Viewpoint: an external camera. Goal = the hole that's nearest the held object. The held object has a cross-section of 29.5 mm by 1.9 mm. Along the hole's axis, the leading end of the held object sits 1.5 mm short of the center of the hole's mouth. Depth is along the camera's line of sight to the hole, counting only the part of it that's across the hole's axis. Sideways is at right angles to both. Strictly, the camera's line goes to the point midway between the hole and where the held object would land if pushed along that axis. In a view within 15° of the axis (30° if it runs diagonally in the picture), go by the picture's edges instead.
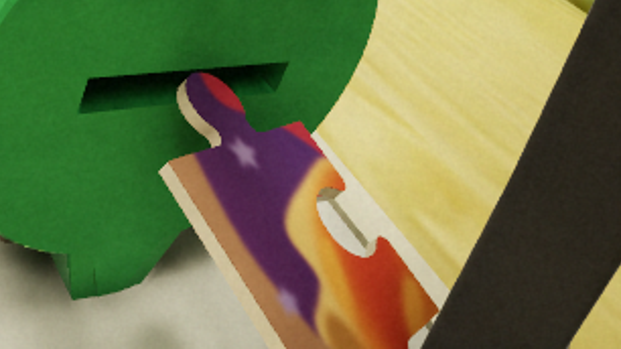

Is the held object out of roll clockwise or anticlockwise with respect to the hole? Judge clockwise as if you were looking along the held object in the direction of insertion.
clockwise

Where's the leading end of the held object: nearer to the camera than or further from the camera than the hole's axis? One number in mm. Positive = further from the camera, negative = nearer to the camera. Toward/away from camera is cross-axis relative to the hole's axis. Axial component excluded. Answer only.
-3.3

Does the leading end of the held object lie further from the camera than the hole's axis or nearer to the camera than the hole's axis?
nearer

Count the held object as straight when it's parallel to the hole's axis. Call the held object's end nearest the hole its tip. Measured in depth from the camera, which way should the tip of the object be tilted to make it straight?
Away from the camera

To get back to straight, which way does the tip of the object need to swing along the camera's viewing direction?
Away from the camera
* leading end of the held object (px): (191, 77)
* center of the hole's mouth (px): (190, 86)
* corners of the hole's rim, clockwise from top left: (88, 78), (289, 61), (275, 92), (76, 114)
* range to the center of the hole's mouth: 10.8 cm
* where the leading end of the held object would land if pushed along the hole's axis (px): (186, 70)
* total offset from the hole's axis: 3.4 mm
